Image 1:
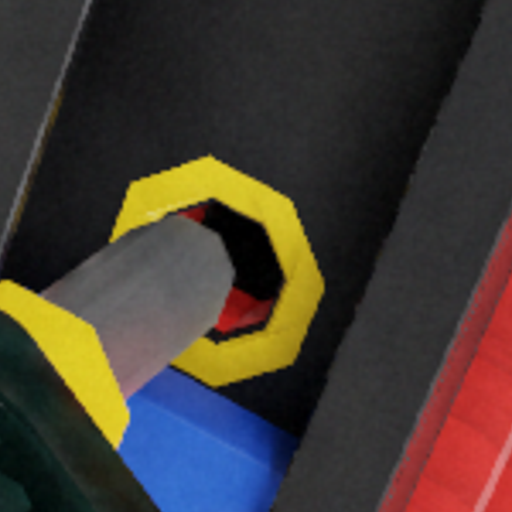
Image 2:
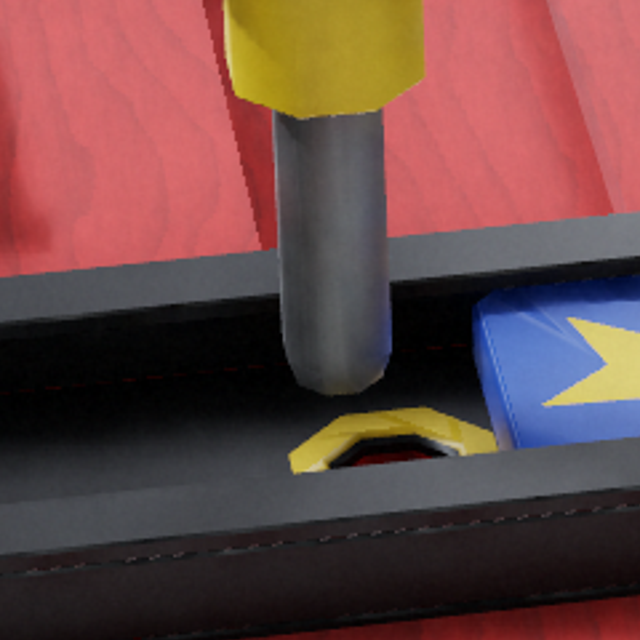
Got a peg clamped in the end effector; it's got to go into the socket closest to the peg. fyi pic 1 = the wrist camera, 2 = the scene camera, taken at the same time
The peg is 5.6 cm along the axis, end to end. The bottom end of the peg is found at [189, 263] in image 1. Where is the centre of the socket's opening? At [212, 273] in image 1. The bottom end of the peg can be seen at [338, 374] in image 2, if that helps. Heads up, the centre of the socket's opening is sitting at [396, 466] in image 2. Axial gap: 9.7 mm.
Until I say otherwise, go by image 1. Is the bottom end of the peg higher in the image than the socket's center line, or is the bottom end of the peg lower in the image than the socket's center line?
Higher
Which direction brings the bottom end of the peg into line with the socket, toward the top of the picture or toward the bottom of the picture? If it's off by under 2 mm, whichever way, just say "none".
Down
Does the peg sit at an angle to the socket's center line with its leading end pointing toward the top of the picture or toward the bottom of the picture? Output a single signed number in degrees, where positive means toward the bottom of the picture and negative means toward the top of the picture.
-1
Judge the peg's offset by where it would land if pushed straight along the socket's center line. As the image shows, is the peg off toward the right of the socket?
Yes
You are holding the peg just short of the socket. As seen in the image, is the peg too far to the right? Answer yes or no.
Yes
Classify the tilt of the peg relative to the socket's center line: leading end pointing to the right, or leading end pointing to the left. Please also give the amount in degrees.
Left, 1°
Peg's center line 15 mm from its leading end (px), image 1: [107, 327]
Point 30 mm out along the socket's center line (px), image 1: [44, 397]
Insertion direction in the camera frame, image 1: [0.41, -0.30, 0.86]
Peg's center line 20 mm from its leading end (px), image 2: [330, 173]
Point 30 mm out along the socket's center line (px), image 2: [384, 171]
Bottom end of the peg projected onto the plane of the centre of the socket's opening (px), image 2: [342, 468]
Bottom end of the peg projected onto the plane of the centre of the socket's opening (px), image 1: [238, 228]
